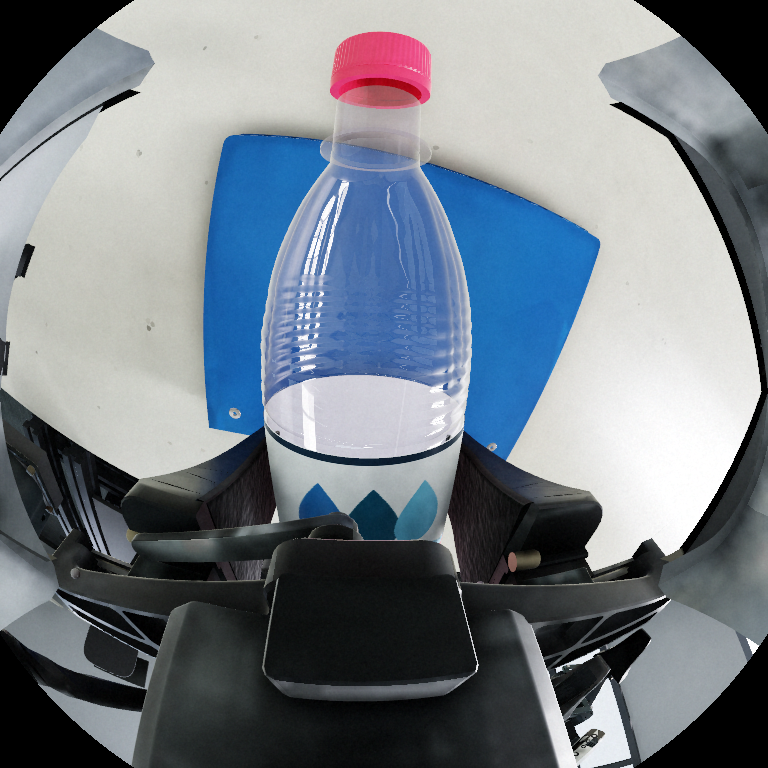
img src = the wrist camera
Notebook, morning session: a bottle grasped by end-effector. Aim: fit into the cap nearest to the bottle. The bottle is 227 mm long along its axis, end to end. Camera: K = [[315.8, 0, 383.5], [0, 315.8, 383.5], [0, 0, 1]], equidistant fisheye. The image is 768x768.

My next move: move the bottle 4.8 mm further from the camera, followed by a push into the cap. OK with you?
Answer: No. Tilt the bottle's rear end 11° further from the camera, pivoting on its leading end. Then make that move, and push it straight in.

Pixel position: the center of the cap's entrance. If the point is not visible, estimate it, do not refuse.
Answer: [380, 93]

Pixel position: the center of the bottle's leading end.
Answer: [378, 106]

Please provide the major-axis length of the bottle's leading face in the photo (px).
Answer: 84

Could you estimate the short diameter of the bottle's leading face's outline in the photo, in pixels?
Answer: 39

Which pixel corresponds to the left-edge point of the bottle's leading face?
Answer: [336, 106]

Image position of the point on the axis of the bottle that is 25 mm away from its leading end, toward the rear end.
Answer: [374, 176]

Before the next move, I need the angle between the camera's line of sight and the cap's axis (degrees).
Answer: 67

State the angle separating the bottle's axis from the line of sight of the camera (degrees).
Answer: 59

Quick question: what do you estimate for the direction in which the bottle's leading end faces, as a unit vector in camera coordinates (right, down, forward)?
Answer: [0.05, -0.95, -0.32]

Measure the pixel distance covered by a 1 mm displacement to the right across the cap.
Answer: 3.2

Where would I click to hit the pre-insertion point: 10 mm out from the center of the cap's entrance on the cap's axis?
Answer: [378, 119]

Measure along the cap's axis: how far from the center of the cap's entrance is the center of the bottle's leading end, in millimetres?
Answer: 7.0 mm

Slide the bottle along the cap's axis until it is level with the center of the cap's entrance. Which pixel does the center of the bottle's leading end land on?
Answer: [380, 88]
